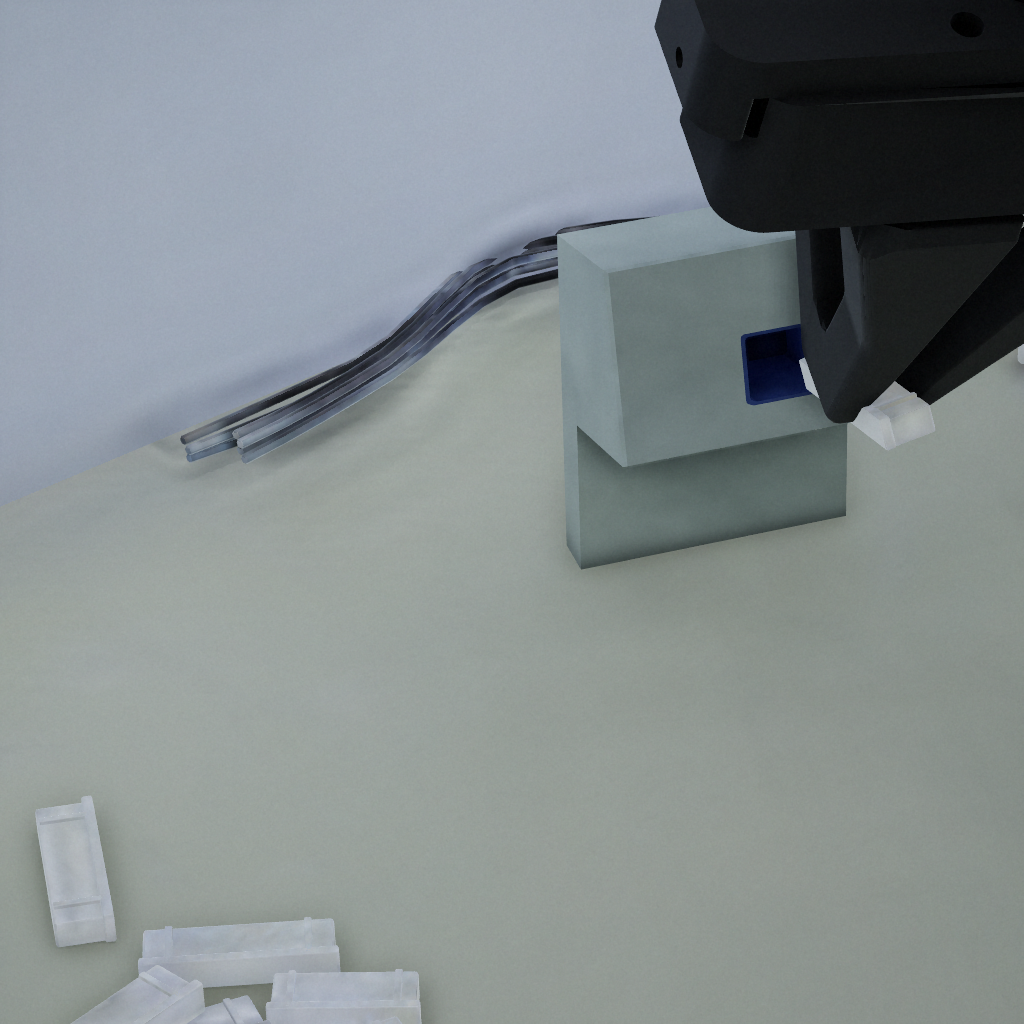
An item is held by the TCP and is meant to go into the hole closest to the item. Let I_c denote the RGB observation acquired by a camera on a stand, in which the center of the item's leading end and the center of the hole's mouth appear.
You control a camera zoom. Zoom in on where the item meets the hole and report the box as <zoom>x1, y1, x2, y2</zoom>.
<zoom>690, 250, 930, 490</zoom>
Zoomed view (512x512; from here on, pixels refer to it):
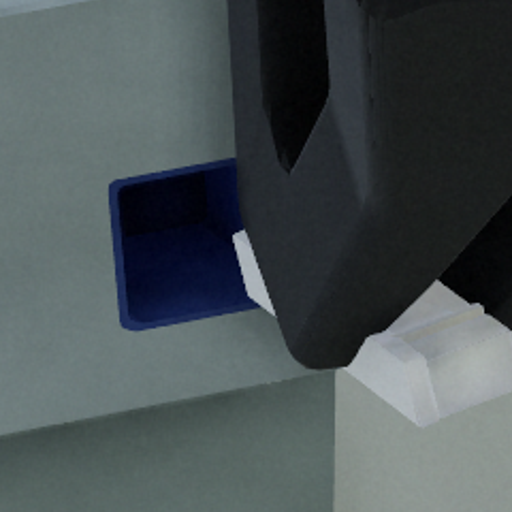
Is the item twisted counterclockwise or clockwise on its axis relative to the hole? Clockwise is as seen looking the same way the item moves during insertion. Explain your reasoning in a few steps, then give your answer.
Across its leading end, its midline runs from (239, 266) to (343, 227)
Matched to the hole, that would run from (237, 256) to (344, 236)
So it's rolled about 10° counterclockwise
Answer: counterclockwise
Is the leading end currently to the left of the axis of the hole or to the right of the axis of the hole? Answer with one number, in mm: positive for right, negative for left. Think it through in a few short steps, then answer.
Leading end at (291, 246), hole at (211, 239)
Gap along the axis ≈ 7.1 mm
Pushed straight in, it lands at (253, 219)
Its miss has a component of 42.0 px right
Scale that way ≈ 14.08 px/mm
Offset = 42.0 / 14.08 = 3.0 mm
Answer: +3.0
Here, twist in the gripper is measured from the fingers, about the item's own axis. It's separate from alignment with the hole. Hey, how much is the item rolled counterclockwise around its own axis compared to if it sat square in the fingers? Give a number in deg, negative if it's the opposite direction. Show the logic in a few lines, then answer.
Across its leading end, its midline runs from (239, 266) to (343, 227)
Square in the fingers, that would run from (237, 251) to (344, 242)
So it's rolled about 16° counterclockwise
Answer: +16
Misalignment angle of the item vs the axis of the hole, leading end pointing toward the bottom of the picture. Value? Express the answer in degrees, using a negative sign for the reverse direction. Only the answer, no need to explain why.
0
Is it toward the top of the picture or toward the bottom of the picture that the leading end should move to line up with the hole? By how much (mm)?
down, 1.2 mm
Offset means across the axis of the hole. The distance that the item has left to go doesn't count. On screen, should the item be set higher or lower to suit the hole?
lower
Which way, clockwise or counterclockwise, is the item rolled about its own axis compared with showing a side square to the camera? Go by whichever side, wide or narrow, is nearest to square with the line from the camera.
clockwise
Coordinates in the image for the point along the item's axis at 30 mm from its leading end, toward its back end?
(460, 371)
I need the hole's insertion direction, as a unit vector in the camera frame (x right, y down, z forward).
[-0.28, -0.29, 0.91]
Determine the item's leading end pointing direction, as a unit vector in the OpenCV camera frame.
[-0.28, -0.30, 0.91]
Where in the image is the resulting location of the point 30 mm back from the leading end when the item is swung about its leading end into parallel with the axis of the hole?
(460, 368)
